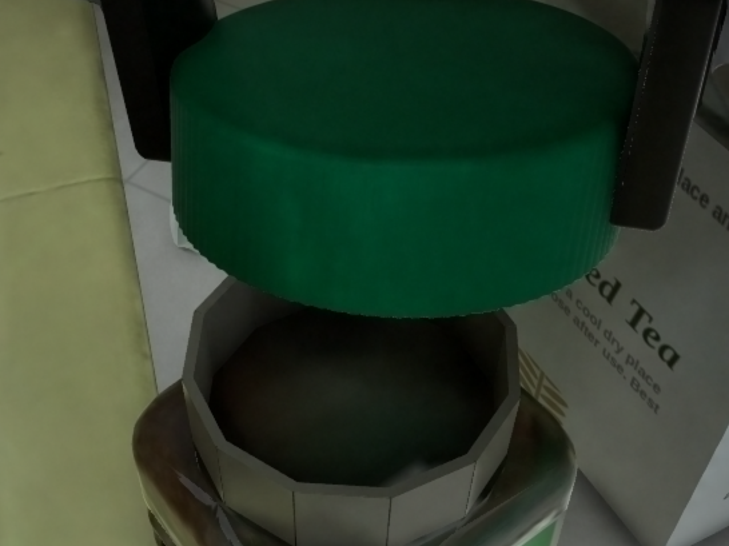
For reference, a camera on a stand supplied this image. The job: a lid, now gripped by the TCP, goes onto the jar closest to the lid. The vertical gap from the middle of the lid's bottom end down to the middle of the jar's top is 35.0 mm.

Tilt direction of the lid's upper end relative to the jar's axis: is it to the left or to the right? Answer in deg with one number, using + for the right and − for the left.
0

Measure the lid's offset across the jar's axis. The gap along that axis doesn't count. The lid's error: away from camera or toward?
Away from the camera.

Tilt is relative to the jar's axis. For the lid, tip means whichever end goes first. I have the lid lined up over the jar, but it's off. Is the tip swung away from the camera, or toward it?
Toward the camera.
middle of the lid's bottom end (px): (392, 194)
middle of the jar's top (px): (350, 352)
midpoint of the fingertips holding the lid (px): (397, 181)
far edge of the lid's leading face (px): (393, 104)
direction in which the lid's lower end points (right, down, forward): [0.01, 0.80, 0.60]
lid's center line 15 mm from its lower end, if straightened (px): (398, 115)
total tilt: 15°
